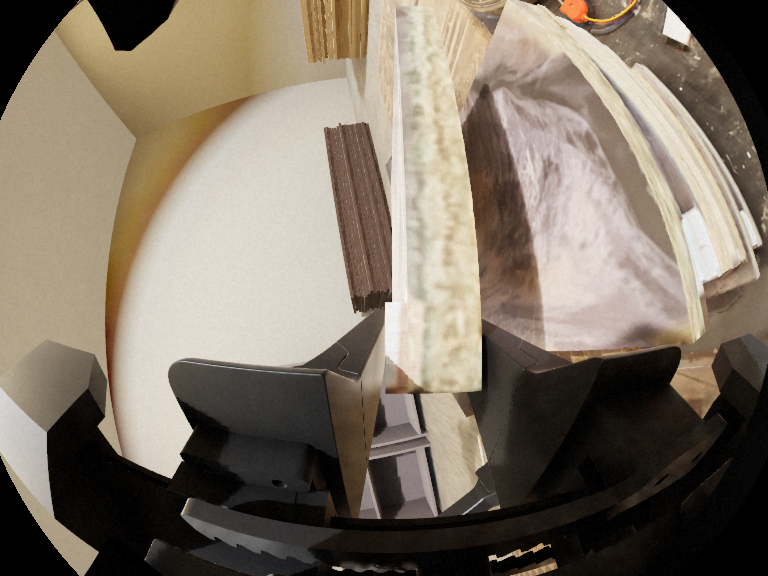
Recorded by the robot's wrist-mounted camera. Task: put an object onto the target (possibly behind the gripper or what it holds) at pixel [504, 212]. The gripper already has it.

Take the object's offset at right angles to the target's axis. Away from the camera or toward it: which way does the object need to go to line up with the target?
toward
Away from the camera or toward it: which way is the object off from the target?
away
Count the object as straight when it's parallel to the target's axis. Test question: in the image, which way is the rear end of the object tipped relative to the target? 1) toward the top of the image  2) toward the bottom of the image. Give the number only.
1
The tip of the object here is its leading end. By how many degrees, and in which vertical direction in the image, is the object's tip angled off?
9° down
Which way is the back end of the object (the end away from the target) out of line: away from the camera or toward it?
Away from the camera
